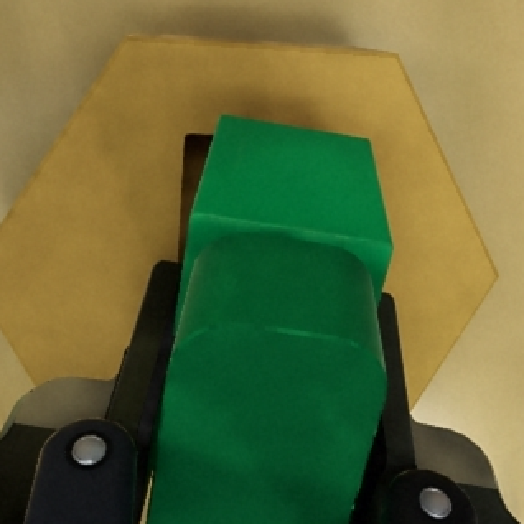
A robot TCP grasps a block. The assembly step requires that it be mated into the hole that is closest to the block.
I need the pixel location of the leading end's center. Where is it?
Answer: (270, 256)
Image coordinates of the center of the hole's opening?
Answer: (252, 276)
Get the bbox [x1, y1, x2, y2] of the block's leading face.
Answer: [181, 113, 372, 378]
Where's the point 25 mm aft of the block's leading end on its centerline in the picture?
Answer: (264, 337)
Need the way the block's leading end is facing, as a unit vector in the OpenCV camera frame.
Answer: [0.00, -0.36, 0.93]
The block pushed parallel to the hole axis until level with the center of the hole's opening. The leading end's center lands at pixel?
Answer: (263, 237)
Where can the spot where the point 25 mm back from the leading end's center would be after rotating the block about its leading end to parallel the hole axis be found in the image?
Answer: (287, 303)
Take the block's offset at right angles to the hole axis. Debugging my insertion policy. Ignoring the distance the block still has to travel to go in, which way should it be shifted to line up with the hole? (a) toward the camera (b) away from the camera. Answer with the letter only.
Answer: b
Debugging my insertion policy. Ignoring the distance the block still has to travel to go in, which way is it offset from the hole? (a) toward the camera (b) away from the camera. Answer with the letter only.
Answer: a
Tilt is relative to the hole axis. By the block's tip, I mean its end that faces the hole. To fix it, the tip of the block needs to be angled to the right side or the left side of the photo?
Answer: It needs to be angled to the left side.
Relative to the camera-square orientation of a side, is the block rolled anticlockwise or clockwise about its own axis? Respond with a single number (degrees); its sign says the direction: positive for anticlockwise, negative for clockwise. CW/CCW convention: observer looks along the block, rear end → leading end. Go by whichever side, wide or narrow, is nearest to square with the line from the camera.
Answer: -6
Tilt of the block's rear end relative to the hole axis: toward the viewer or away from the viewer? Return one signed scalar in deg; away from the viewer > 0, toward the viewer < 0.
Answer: 12
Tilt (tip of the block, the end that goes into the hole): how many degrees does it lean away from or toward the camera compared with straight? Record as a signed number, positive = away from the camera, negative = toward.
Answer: -12°
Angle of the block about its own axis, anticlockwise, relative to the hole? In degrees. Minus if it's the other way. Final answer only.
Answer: -5
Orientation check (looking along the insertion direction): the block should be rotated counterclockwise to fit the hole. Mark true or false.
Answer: True
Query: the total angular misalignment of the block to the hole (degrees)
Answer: 18
